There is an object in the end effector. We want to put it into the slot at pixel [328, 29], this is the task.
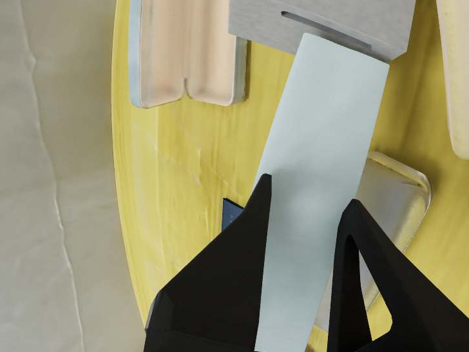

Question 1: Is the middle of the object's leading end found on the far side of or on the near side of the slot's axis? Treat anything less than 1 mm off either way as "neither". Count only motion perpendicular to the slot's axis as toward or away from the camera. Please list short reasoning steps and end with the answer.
Leading end at (349,48), slot at (328,29)
Gap along the axis ≈ 5.2 mm
Pushed straight in, it lands at (351,38)
Its miss has a component of 2.4 px to the far side
Scale that way ≈ 1.03 px/mm
Offset = 2.4 / 1.03 = 2.3 mm
=> Far side
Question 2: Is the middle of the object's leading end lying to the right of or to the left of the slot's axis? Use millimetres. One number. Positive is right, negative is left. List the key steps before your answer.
Leading end at (349,48), slot at (328,29)
Gap along the axis ≈ 5.2 mm
Pushed straight in, it lands at (351,38)
Its miss has a component of 25.1 px right
Scale that way ≈ 2.27 px/mm
Offset = 25.1 / 2.27 = 11.1 mm
=> +11.1
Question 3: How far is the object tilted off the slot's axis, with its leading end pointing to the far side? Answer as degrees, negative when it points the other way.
-4
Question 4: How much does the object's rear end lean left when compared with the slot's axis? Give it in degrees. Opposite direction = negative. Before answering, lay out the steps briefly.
Leading end at (349,48)
50 mm back along its center line: (317,159)
If it were straight, that would be at (320,159)
The difference has a component of 2.2 px left
At about 2.45 px/mm, that's 2.2 / 2.45 = 0.9 mm
Its rear end leans asin(0.9 / 50) = 1° that way, so its leading end points right
=> +1
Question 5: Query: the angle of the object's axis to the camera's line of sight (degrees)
69 degrees
